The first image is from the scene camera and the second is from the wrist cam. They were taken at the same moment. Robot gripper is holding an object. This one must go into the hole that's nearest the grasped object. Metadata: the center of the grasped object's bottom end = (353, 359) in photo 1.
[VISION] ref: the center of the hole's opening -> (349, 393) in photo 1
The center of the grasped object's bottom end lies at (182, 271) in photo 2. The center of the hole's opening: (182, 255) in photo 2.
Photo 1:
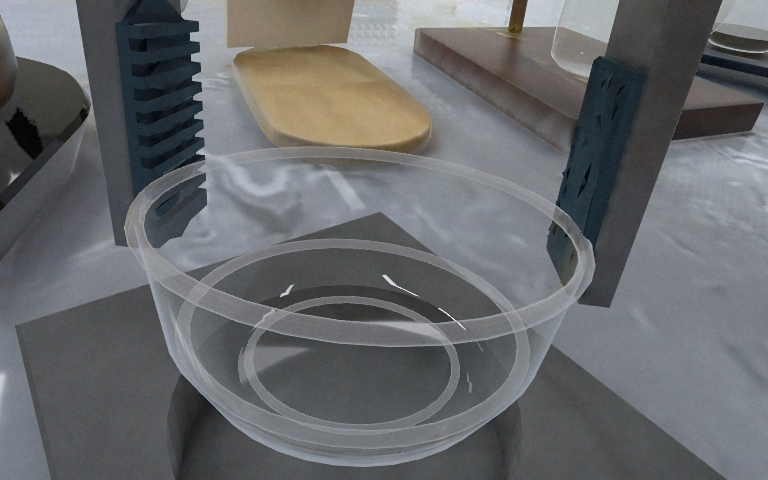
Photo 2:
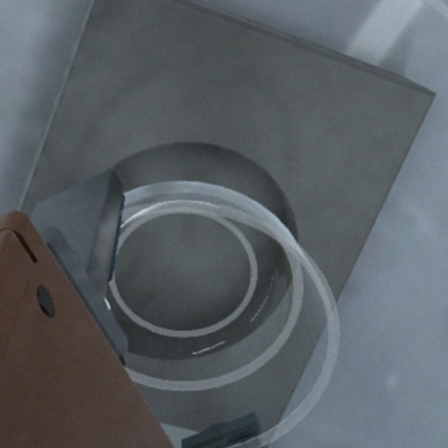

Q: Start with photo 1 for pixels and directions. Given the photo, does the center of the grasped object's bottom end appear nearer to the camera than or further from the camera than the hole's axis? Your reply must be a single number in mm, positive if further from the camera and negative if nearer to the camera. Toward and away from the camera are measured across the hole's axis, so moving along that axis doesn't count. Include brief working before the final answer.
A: Photo 1: leading end at (353, 359), hole at (349, 393)
Photo 2: leading end at (182, 271), hole at (182, 255)
Let g be the gap along the axis, d the offset away from photo 1's camera, and s the offset to the right in photo 1
s ≈ 0.3 mm
In photo 1 it looks 7.1 mm out along the axis: 0.64 g + 0.77 d = 7.1
In photo 2 it looks -1.4 mm across the axis (right is positive): -0.96 d - 0.27 s = -1.4
Solving: g = 9.4 mm, d = 1.4 mm
Answer: 1.4
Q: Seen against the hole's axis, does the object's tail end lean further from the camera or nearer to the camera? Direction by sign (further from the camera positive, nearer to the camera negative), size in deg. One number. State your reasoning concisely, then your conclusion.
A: Leading end at (353, 359)
30 mm back along its center line: (365, 233)
If it were straight, that would be at (360, 246)
The difference has a component of 14.4 px further from the camera
At about 2.96 px/mm, that's 14.4 / 2.96 = 4.9 mm
Its tail end leans asin(4.9 / 30) = 9° that way, so its leading end points nearer to the camera
Answer: 9
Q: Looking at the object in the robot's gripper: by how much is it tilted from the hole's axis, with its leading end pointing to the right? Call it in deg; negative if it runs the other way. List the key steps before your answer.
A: Leading end at (353, 359)
30 mm back along its center line: (365, 233)
If it were straight, that would be at (360, 246)
The difference has a component of 3.4 px to the right
At about 5.3 px/mm, that's 3.4 / 5.3 = 0.6 mm
Its tail end leans asin(0.6 / 30) = 1° that way, so its leading end points to the left
Answer: -1
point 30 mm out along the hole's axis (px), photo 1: (356, 290)
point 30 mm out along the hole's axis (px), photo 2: (197, 303)
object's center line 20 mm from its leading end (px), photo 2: (182, 308)
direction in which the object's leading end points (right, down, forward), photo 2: [0.04, -0.35, 0.94]
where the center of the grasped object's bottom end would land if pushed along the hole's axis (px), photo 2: (178, 257)
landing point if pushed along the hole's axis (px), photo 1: (351, 388)
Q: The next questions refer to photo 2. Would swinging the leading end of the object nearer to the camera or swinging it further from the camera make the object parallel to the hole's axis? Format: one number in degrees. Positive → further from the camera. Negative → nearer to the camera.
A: 1
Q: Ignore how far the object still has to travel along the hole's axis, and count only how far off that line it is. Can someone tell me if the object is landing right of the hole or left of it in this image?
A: It's landing left of it.
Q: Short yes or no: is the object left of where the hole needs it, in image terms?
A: Yes
